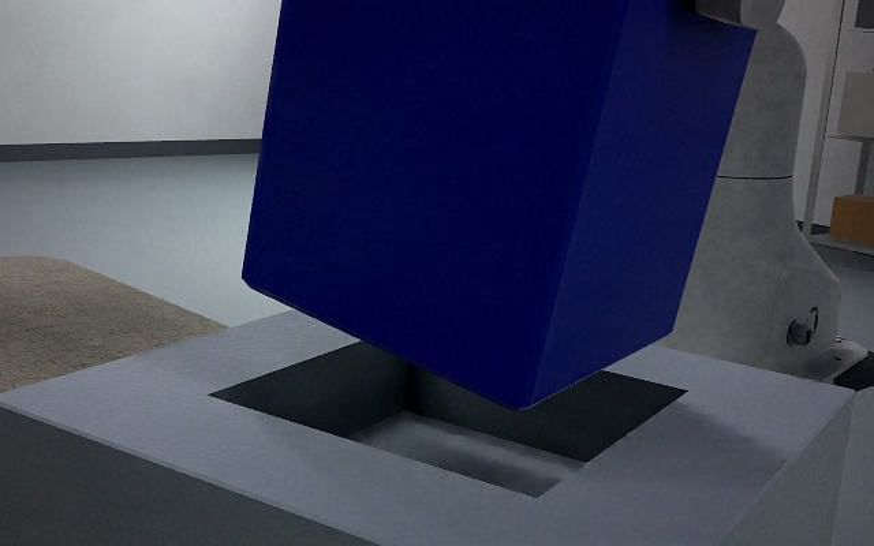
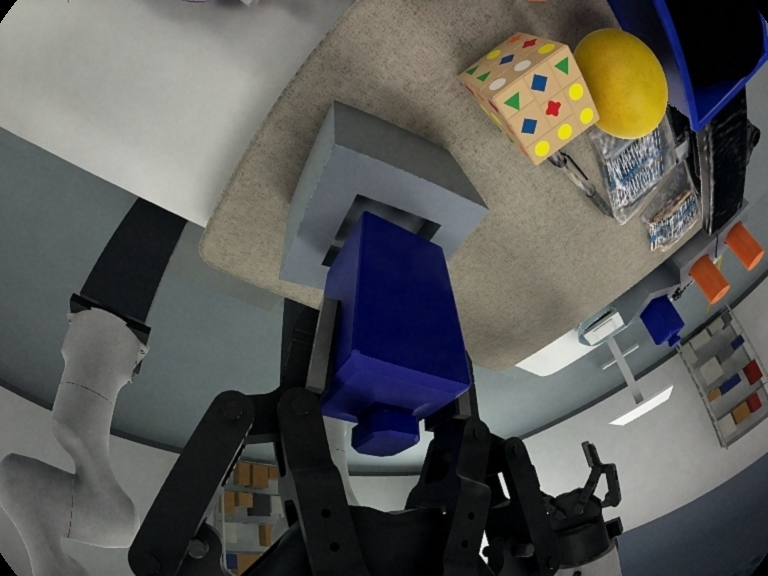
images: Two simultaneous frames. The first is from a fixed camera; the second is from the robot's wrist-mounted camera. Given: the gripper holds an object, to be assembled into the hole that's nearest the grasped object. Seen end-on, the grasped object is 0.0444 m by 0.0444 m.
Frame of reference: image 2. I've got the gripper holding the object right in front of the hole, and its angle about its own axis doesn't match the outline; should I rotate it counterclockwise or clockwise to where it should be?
Rotate it 2° counterclockwise.
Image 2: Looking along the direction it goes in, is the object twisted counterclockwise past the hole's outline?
No.
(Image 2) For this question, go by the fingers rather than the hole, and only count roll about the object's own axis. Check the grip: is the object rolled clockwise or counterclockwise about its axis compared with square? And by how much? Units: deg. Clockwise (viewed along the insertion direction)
clockwise, 6°
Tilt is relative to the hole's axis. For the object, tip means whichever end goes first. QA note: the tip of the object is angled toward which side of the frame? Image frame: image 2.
Right
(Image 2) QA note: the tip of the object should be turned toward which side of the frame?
Left
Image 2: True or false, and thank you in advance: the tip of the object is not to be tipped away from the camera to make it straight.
True
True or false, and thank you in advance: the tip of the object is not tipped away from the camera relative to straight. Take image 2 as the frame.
False
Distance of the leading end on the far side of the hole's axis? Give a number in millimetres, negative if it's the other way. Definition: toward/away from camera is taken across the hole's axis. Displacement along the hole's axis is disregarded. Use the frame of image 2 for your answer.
0.4
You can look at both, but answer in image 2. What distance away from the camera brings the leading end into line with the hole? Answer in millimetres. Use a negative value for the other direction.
-0.4
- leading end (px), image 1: (465, 311)
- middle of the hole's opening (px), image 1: (460, 393)
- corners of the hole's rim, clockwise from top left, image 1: (203, 395), (409, 324), (690, 391), (537, 499)
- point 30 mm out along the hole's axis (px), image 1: (476, 180)
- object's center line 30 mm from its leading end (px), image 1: (511, 97)
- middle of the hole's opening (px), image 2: (379, 244)
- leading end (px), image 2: (383, 260)
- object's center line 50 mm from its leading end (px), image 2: (383, 338)
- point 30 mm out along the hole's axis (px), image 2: (388, 286)
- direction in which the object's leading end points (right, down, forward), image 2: [-0.01, -0.69, 0.73]
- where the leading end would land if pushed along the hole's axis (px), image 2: (380, 245)
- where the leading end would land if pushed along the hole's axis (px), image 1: (458, 392)
